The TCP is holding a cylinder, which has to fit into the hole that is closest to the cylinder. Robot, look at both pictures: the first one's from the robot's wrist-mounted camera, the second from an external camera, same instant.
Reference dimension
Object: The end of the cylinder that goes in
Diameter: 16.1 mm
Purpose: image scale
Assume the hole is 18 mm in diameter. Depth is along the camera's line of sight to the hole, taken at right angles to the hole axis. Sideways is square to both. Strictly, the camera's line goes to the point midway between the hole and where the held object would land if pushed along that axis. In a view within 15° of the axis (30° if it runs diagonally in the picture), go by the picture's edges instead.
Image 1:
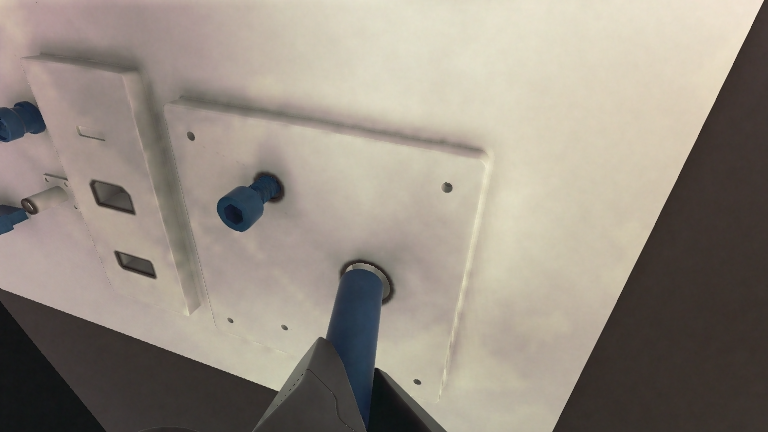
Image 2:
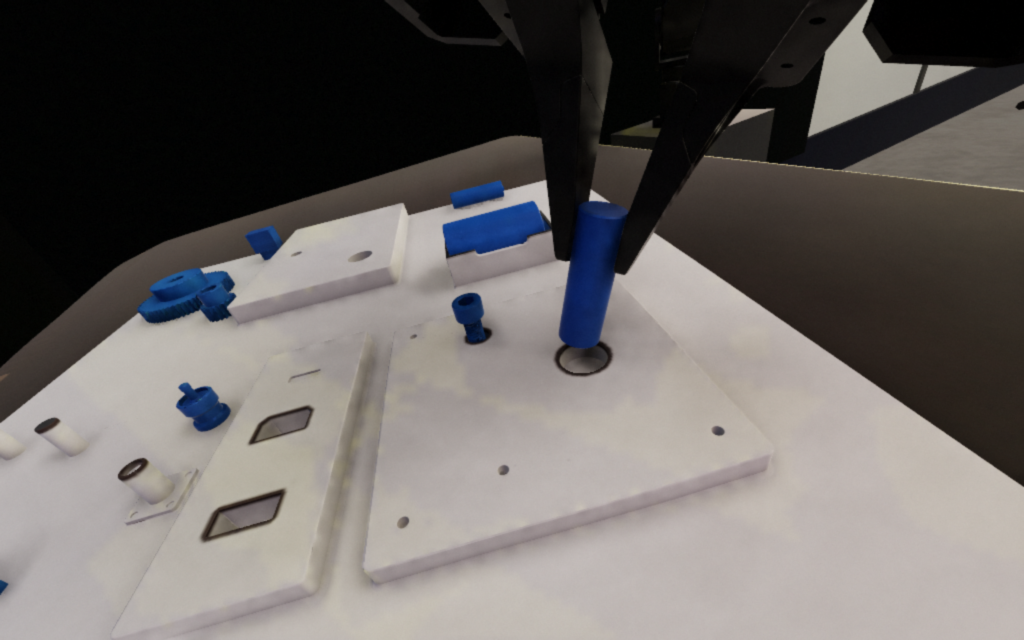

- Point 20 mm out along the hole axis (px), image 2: (577, 312)

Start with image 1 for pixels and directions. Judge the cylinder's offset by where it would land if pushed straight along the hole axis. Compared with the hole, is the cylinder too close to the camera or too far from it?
Too close

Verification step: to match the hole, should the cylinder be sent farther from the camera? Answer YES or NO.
YES
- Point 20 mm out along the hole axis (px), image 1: (344, 321)
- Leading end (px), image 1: (361, 285)
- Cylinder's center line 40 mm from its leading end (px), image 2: (598, 236)
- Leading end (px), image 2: (578, 336)
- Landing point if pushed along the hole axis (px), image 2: (580, 348)
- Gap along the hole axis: 6 mm
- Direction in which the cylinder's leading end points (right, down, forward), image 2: [-0.06, 0.82, 0.57]

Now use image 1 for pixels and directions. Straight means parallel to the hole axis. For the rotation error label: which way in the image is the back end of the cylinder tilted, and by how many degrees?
Right, 14°

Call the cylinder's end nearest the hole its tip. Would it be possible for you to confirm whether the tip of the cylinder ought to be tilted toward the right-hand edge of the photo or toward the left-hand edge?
It ought to be tilted toward the right-hand edge.
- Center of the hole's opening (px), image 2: (583, 356)
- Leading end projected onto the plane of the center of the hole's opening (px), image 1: (367, 274)
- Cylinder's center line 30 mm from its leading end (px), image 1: (348, 358)
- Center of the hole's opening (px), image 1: (366, 283)
